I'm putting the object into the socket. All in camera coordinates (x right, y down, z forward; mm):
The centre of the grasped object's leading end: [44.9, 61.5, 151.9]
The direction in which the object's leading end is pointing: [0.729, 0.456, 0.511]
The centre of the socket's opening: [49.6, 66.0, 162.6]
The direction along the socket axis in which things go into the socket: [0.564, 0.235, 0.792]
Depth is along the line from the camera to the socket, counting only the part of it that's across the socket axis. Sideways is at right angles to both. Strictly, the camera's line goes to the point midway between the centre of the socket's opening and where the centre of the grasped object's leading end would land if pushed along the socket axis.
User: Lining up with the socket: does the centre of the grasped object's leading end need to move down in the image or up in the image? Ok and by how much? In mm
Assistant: down, 0.5 mm
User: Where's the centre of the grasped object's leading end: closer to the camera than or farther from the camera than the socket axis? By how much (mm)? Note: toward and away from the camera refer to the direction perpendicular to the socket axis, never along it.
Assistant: closer, 2.9 mm
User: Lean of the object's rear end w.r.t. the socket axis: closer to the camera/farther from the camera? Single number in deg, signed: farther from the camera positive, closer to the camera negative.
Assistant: 9.9
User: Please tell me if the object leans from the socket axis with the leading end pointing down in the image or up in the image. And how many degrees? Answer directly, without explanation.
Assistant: down, 20.5°
